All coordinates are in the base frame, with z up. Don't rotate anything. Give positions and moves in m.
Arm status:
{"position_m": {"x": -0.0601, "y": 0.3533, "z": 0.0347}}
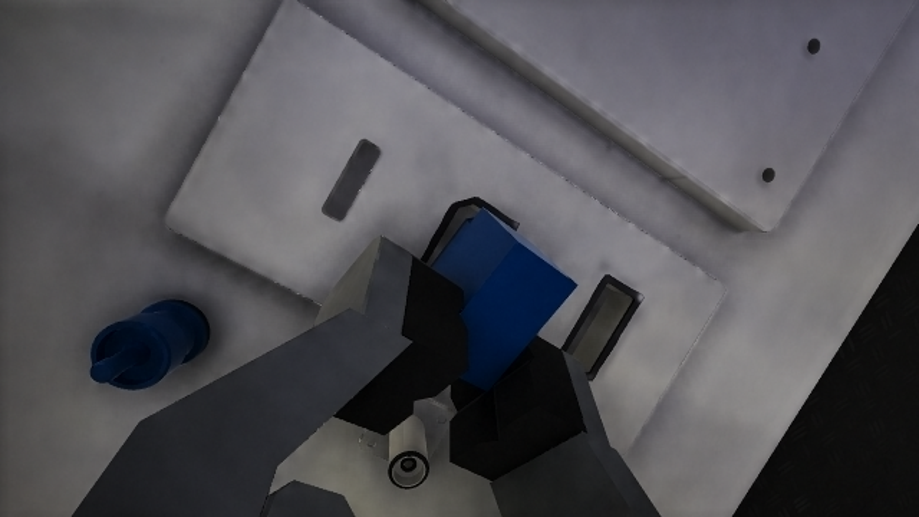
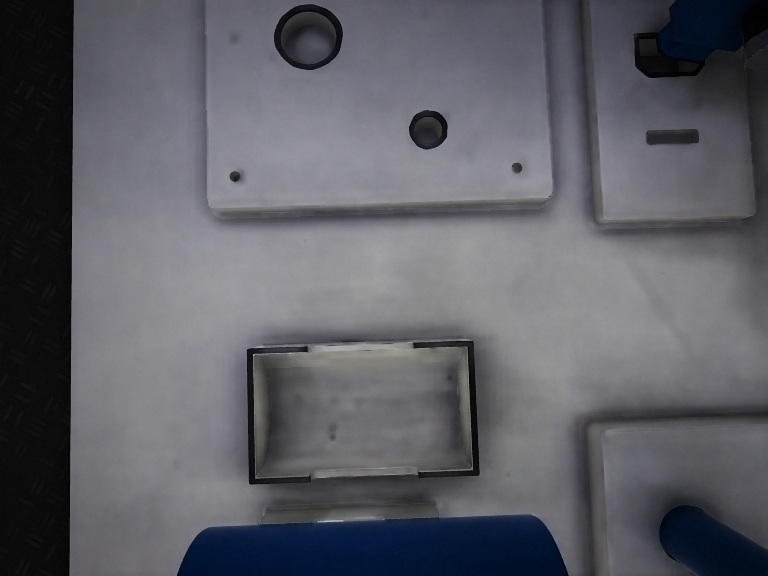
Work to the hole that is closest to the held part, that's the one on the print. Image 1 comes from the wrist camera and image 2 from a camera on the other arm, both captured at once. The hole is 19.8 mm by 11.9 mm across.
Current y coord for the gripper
0.3533 m
